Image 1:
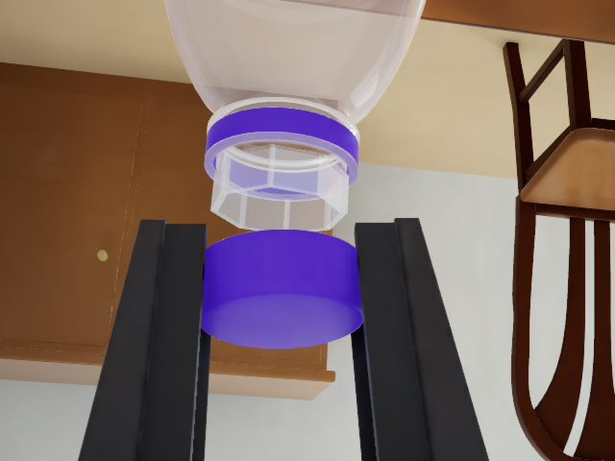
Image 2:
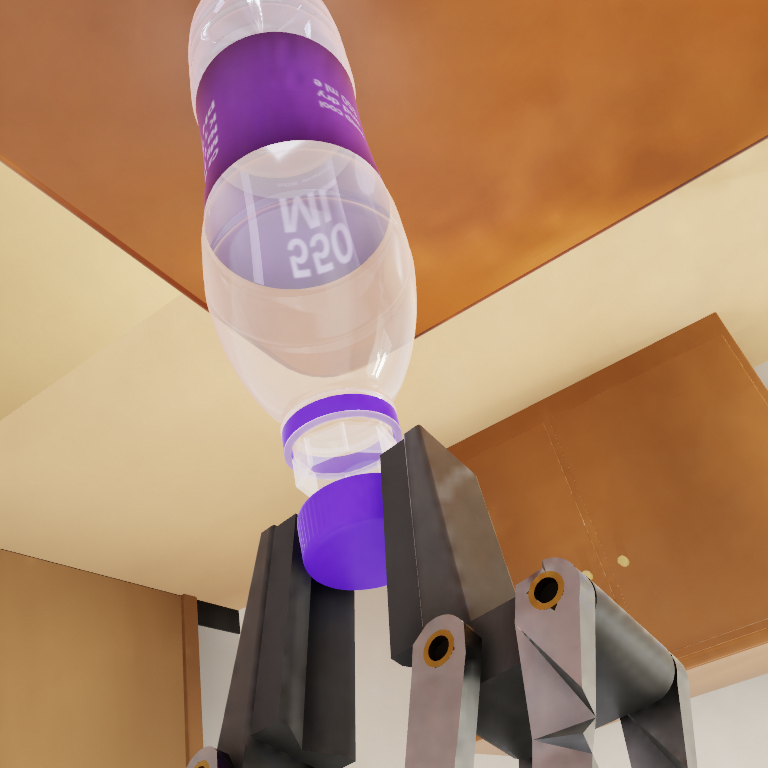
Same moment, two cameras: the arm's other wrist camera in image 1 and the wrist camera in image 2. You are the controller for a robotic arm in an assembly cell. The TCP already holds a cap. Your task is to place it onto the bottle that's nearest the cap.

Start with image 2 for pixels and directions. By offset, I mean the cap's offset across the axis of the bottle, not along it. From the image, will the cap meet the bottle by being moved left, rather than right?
Yes
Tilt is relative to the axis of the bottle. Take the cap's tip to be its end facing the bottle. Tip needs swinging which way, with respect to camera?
Toward the camera.
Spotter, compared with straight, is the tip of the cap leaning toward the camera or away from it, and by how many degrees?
Away from the camera, 9°
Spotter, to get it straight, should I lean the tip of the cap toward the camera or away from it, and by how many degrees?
Toward the camera, 9°
